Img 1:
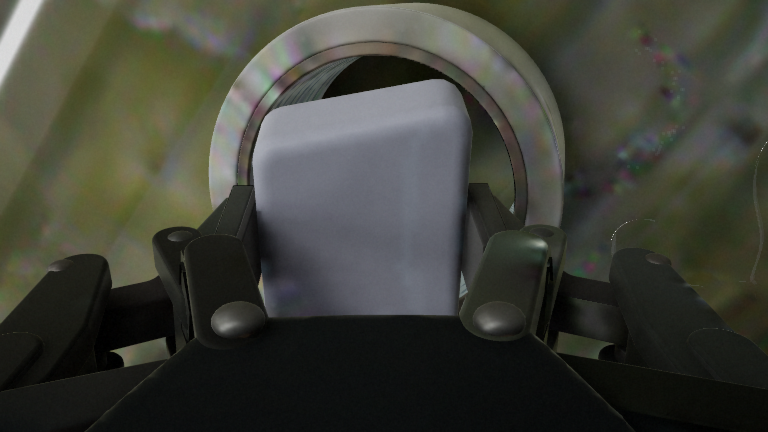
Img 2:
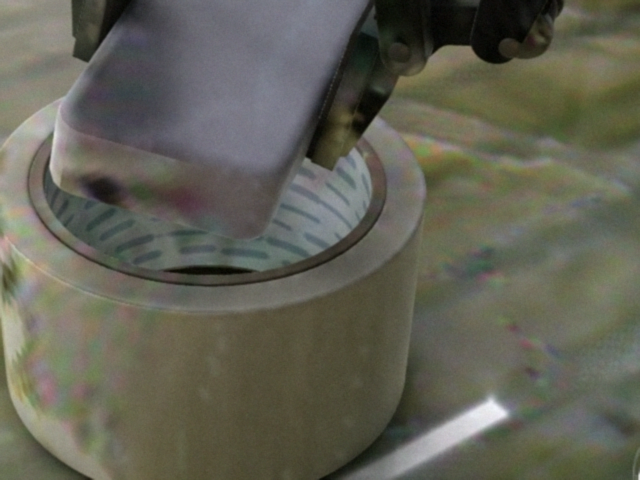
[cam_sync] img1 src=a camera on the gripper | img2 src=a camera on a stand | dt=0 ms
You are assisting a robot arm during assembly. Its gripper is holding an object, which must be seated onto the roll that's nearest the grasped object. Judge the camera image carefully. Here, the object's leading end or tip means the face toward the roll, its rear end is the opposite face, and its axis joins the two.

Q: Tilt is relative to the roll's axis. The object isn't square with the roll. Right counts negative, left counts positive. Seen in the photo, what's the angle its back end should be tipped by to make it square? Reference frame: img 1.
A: 15°
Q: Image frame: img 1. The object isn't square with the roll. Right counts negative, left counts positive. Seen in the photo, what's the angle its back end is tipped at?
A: -15°
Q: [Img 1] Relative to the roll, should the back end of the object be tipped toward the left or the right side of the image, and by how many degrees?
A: Toward the left side, 15 degrees
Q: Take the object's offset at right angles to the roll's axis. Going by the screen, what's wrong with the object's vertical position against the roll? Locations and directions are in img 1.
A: It's low
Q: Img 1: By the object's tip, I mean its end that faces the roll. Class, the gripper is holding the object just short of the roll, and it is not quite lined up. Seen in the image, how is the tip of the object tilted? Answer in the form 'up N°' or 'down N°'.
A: up 13°
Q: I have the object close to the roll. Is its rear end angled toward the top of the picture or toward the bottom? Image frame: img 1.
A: Bottom
